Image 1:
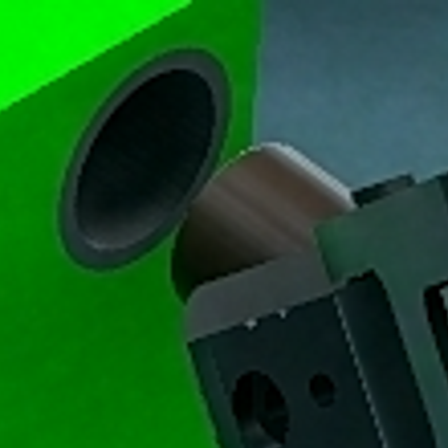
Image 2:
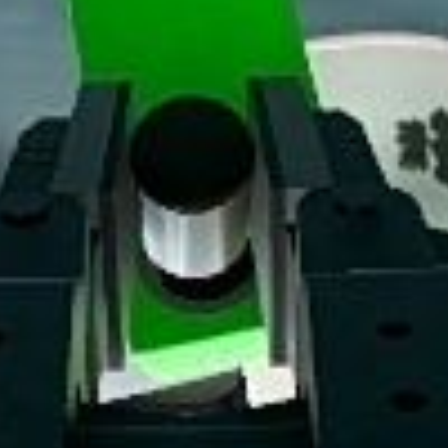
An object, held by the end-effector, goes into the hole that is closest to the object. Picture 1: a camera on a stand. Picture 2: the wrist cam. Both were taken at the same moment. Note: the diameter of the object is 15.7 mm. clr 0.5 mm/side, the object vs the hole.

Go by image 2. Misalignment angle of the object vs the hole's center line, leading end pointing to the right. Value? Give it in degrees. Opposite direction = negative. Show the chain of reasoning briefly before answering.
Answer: Leading end at (194, 224)
30 mm back along its center line: (192, 161)
If it were straight, that would be at (172, 163)
The difference has a component of 19.7 px to the right
At about 8.41 px/mm, that's 19.7 / 8.41 = 2.3 mm
Its rear end leans asin(2.3 / 30) = 4° that way, so its leading end points to the left
Answer: -4
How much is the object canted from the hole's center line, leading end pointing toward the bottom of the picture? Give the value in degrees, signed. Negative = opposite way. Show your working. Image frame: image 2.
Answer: Leading end at (194, 224)
30 mm back along its center line: (192, 161)
If it were straight, that would be at (172, 163)
The difference has a component of 1.5 px toward the top of the picture
At about 7.93 px/mm, that's 1.5 / 7.93 = 0.2 mm
Its rear end leans asin(0.2 / 30) = 0° that way
Answer: 0
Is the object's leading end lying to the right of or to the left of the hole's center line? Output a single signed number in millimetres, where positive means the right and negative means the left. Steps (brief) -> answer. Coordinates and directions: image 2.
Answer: Leading end at (194, 224), hole at (202, 247)
Gap along the axis ≈ 10.8 mm
Pushed straight in, it lands at (200, 242)
Its miss has a component of 1.5 px to the left
Scale that way ≈ 6.67 px/mm
Offset = 1.5 / 6.67 = 0.2 mm
Answer: -0.2
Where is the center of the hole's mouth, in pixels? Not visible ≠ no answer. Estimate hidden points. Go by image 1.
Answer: (145, 159)
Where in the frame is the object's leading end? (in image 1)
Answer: (239, 227)
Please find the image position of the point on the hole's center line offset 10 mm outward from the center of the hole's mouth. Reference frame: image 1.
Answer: (232, 214)
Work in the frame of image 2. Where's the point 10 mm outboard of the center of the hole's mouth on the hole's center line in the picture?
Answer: (196, 231)
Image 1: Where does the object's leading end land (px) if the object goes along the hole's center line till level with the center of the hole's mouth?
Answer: (145, 168)
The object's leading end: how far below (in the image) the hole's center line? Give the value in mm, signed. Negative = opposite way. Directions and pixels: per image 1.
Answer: 0.6
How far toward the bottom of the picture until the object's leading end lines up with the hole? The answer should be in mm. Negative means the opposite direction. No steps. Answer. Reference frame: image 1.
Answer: -0.6
